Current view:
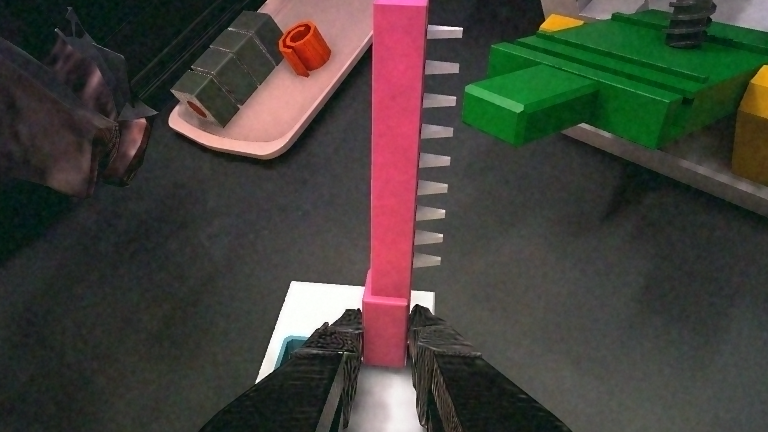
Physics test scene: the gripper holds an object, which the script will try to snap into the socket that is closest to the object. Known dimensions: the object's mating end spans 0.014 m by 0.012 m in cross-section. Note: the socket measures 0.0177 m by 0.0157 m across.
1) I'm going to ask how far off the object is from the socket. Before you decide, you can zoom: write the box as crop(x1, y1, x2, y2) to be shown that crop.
crop(220, 72, 580, 432)
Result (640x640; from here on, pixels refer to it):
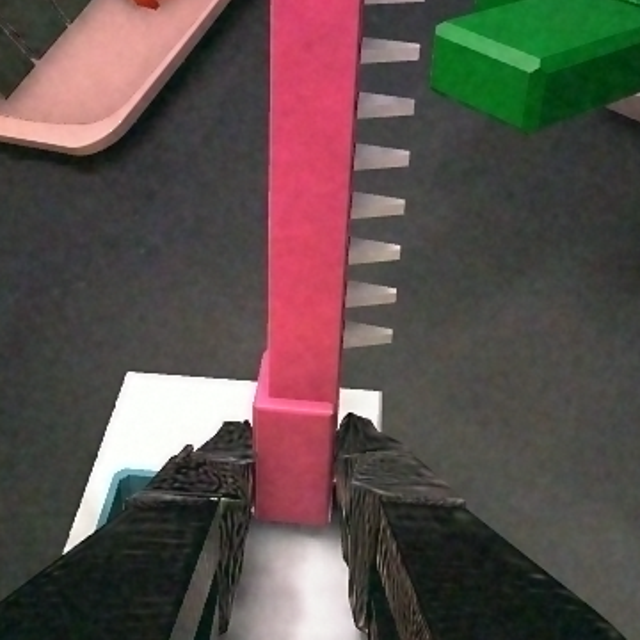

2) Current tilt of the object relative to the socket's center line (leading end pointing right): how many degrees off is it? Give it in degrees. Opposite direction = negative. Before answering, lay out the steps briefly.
Leading end at (295, 493)
50 mm back along its center line: (303, 225)
If it were straight, that would be at (304, 228)
The difference has a component of 0.1 px left
At about 7.57 px/mm, that's 0.1 / 7.57 = 0.0 mm
Its back end leans asin(0.0 / 50) = 0° that way
Answer: 0

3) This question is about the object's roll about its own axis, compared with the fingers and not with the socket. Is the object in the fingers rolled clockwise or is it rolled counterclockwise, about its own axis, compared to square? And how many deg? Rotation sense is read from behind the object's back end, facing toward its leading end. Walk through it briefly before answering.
Across its leading end, its midline runs from (257, 489) to (332, 496)
Square in the fingers, that would run from (257, 492) to (332, 494)
So it's rolled about 5° clockwise
Answer: Clockwise, 5°

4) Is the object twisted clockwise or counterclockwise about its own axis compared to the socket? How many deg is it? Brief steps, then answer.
Across its leading end, its midline runs from (257, 489) to (332, 496)
Matched to the socket, that would run from (257, 490) to (332, 496)
So it's rolled about 1° clockwise
Answer: Clockwise, 1°

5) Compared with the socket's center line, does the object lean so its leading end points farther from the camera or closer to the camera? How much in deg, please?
Closer, 1°

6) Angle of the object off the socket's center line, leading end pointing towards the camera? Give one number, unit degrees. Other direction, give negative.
+1

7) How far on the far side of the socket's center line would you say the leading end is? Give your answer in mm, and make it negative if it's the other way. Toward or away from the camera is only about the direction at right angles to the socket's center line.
+2.3

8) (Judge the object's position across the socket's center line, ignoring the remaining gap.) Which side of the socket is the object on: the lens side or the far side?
the far side
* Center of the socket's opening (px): (157, 519)
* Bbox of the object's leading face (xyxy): [251, 458, 335, 530]
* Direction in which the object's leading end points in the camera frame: [-0.02, 0.84, 0.54]
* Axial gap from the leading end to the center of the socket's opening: 2.2 mm
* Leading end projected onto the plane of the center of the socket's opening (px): (294, 502)
